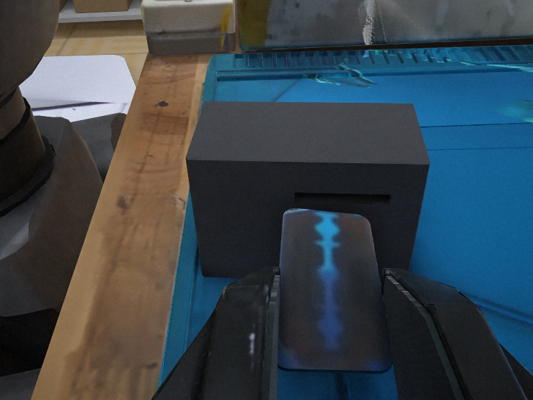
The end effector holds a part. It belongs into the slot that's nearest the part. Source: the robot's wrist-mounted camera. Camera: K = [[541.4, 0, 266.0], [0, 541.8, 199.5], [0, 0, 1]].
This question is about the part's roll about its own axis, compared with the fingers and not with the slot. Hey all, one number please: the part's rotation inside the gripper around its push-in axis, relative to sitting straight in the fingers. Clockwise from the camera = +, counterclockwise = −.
7°

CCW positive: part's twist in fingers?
-7°

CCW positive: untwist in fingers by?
+7°

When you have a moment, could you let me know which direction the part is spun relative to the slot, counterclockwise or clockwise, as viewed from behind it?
Clockwise

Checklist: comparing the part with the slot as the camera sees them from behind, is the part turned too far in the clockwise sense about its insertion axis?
Yes

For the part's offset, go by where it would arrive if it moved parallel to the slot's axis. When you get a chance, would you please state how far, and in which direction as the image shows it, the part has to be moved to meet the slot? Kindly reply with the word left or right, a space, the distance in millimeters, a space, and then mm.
right 4 mm

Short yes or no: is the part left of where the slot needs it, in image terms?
Yes

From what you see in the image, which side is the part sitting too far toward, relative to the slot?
The left

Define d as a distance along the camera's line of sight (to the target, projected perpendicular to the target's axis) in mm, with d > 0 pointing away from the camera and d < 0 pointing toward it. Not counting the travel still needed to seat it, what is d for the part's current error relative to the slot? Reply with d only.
-3

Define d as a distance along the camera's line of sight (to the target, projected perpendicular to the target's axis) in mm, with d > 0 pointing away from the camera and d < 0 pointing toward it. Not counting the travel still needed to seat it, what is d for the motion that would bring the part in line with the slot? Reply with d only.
3

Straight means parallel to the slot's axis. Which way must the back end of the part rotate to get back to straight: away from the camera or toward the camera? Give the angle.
Toward the camera, 7°

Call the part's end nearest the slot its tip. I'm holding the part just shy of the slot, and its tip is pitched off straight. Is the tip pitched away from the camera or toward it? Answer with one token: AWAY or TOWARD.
TOWARD

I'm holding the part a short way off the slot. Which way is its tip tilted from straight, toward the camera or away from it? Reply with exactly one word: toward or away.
toward
